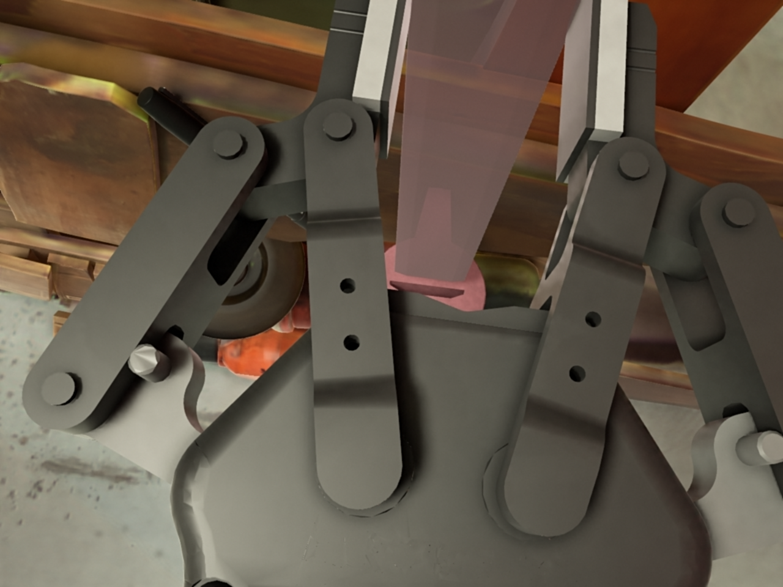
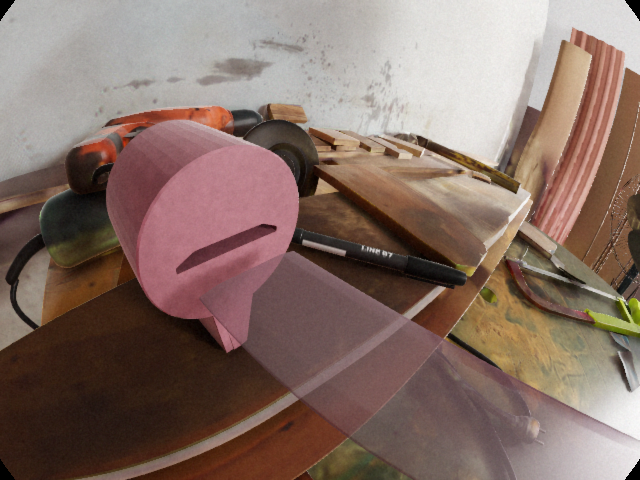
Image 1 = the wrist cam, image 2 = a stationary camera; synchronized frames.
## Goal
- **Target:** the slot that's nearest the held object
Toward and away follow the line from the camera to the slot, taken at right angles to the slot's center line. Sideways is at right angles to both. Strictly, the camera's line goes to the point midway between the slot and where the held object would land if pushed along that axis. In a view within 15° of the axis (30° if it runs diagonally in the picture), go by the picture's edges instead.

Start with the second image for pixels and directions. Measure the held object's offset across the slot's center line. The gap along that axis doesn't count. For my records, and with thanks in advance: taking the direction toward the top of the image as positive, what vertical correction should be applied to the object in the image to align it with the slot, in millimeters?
+2.2 mm
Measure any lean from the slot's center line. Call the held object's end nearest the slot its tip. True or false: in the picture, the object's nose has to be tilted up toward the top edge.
True
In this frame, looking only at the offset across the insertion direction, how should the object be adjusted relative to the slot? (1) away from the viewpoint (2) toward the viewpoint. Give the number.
2
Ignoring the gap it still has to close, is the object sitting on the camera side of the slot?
No
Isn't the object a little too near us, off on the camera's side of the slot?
No
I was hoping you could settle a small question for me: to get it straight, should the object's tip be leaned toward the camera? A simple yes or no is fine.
Yes
